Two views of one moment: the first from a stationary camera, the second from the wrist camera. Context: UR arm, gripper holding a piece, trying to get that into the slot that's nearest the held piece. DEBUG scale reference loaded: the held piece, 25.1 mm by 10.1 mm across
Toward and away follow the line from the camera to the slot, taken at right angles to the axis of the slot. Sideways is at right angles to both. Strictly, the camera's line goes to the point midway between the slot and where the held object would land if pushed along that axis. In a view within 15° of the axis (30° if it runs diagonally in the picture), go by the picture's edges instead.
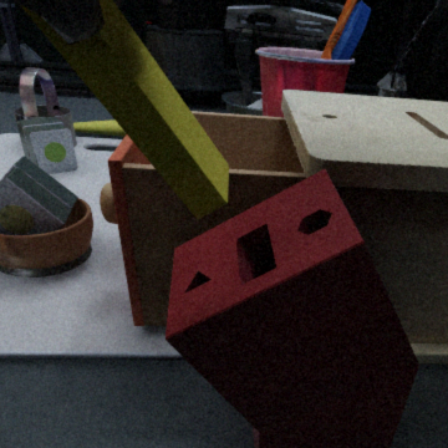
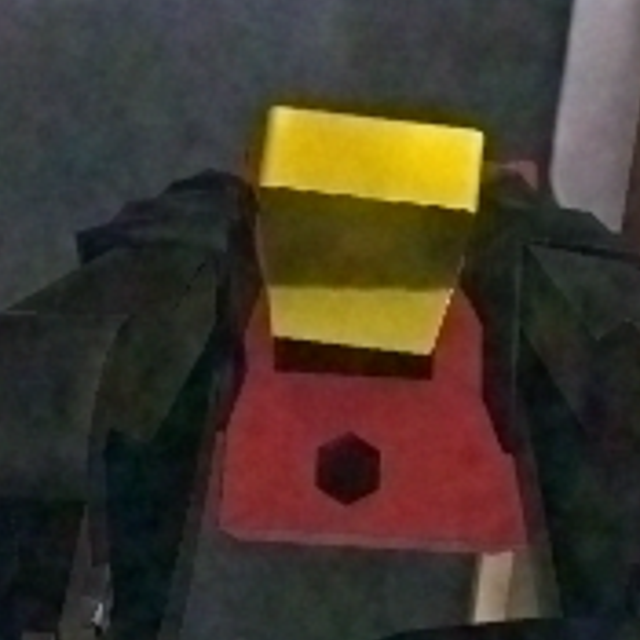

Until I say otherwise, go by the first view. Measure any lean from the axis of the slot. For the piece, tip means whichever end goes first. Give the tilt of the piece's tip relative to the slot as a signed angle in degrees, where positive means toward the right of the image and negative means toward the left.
+3°

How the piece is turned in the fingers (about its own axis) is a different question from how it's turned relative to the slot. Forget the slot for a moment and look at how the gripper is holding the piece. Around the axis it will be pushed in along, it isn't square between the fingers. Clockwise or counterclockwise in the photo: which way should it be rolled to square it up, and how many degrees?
counterclockwise, 5 degrees

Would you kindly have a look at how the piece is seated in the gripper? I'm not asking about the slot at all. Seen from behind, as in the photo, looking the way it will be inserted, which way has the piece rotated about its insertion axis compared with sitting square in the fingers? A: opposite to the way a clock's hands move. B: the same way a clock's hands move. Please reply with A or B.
B

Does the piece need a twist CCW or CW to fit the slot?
It needs a 4° twist CCW.

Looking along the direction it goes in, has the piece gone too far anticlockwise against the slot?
No

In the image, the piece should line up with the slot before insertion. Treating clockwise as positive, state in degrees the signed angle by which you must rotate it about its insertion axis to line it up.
-4°
